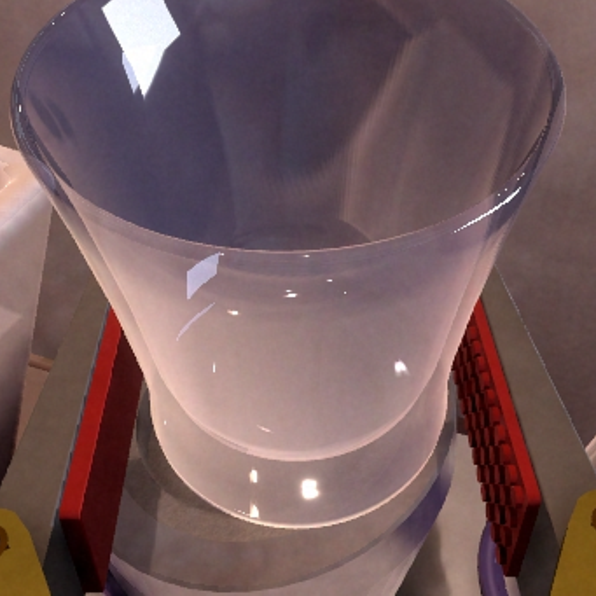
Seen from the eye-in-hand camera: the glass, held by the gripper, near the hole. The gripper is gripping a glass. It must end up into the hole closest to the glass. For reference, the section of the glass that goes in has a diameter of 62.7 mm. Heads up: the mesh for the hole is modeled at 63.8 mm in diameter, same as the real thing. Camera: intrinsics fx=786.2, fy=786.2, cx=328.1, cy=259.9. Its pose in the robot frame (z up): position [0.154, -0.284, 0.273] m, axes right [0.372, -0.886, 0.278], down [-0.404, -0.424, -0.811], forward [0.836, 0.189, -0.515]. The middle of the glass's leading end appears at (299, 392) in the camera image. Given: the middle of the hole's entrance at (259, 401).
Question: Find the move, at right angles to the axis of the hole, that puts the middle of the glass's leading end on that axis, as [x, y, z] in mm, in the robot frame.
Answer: [10.6, 19.4, -3.0]
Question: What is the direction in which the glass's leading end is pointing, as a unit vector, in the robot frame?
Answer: [0.34, -0.13, -0.93]
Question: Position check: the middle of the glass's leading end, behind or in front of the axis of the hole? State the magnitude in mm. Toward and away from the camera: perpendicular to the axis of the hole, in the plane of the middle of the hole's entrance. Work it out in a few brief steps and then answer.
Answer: Leading end at (299, 392), hole at (259, 401)
Gap along the axis ≈ 23.3 mm
Pushed straight in, it lands at (314, 455)
Its miss has a component of 65.9 px toward the viewer
Scale that way ≈ 3.27 px/mm
Offset = 65.9 / 3.27 = 20.2 mm
So: In front, 20.2 mm
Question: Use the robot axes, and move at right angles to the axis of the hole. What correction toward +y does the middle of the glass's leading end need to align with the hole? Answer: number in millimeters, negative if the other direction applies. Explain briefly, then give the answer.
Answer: Move to the right ≈ -9.4 mm, along [0.55, -0.72, 0.42]
Move away from the viewer ≈ 20.2 mm, along [0.78, 0.62, 0.05]
y: -9.4 × -0.72 + 20.2 × 0.62 = 19.3 mm
So: 19.3
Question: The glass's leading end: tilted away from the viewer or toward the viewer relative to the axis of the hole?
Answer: Away
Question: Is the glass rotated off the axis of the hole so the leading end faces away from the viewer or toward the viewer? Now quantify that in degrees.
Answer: Away, 8°
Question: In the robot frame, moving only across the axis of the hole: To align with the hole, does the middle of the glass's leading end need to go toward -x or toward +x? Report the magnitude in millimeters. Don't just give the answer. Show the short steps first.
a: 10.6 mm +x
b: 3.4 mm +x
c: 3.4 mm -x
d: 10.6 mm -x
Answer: Move to the right ≈ -9.4 mm, along [0.55, -0.72, 0.42]
Move away from the viewer ≈ 20.2 mm, along [0.78, 0.62, 0.05]
x: -9.4 × 0.55 + 20.2 × 0.78 = 10.6 mm
So: a
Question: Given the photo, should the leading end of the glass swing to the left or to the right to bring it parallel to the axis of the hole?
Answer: Right
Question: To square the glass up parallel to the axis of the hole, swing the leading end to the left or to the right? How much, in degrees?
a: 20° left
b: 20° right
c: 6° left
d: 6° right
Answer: d
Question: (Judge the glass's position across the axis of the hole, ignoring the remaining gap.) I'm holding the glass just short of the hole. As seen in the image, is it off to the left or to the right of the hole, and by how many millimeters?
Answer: To the right, 9.4 mm
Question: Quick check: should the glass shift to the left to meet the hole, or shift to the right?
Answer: It should shift to the left.
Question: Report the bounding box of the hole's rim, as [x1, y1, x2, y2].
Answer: [135, 312, 385, 515]
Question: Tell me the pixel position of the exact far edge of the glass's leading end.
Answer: (270, 286)
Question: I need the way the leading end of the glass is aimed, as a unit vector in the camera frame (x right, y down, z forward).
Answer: [-0.02, 0.67, 0.74]
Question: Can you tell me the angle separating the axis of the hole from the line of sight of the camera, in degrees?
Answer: 40°
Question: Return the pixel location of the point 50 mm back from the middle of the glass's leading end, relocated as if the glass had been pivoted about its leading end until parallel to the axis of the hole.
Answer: (256, 212)
